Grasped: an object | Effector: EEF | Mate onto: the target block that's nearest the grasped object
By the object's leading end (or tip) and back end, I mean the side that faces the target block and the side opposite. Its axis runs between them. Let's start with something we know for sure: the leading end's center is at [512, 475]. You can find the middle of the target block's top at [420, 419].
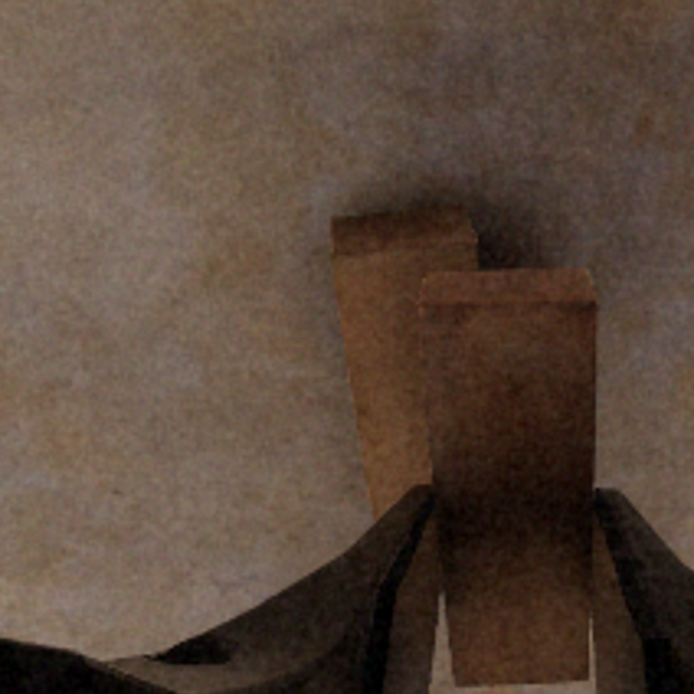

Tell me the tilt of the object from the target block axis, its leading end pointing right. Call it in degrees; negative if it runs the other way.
8.1

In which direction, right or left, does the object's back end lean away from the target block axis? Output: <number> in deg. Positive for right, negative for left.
-8.1

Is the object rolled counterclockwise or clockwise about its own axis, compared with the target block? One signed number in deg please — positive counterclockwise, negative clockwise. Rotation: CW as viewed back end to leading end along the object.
-0.4

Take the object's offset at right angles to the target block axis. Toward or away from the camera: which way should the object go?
Away from the camera

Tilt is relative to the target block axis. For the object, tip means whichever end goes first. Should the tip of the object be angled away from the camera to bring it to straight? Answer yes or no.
no

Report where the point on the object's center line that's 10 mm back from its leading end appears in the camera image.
[513, 508]

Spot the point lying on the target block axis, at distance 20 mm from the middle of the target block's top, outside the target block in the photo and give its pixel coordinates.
[433, 491]

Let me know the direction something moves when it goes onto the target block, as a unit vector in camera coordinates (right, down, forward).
[-0.25, -0.58, 0.78]

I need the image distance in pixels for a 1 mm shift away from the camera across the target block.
3.9

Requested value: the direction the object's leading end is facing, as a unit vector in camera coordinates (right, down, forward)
[-0.08, -0.42, 0.90]

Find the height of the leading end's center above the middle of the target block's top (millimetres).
22.4

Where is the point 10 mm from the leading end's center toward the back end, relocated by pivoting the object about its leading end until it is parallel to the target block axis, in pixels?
[524, 516]

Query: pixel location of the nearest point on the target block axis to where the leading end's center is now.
[435, 500]

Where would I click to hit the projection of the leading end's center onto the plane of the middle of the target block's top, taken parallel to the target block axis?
[489, 396]
